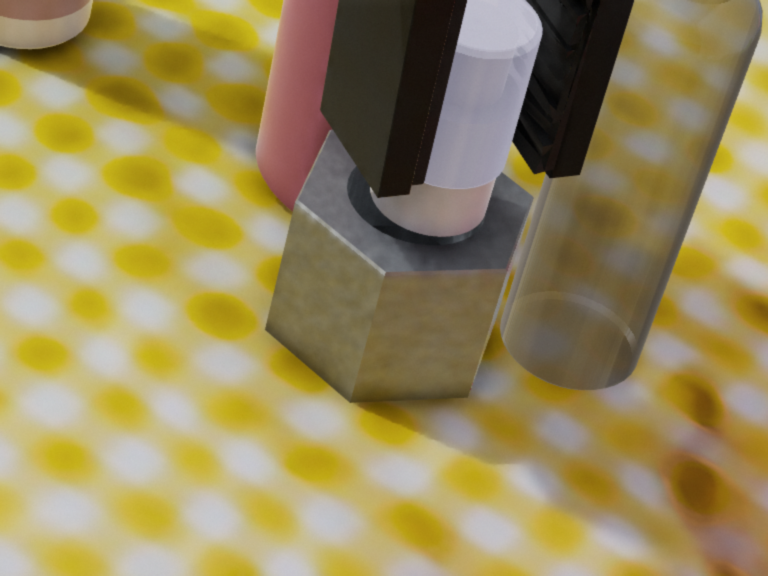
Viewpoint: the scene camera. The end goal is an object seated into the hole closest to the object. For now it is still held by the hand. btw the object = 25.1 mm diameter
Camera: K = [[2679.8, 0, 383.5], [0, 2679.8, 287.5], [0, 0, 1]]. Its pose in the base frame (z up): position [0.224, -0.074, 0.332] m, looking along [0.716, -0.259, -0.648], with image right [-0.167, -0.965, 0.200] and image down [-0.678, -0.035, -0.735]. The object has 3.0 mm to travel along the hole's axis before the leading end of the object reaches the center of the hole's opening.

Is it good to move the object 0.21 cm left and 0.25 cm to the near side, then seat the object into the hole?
Not yet. That move goes the wrong way. Move the object 0.21 cm left and 0.25 cm to the far side. Then slide it straight in.
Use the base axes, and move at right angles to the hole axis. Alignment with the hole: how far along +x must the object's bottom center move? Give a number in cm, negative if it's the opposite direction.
0.31
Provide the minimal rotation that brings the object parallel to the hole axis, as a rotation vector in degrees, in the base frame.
[0, 1, 0]
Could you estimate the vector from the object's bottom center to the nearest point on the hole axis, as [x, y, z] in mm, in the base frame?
[3.1, 1.1, 0.0]
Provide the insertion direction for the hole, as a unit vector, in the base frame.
[0.00, 0.00, -1.00]
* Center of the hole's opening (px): [416, 197]
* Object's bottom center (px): [428, 196]
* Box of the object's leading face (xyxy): [370, 158, 485, 236]
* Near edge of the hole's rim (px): [404, 241]
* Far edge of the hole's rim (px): [428, 155]
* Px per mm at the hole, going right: 5.1
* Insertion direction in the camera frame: [-0.20, 0.73, 0.65]
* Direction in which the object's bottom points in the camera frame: [-0.20, 0.73, 0.66]
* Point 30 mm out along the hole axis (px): [449, 77]
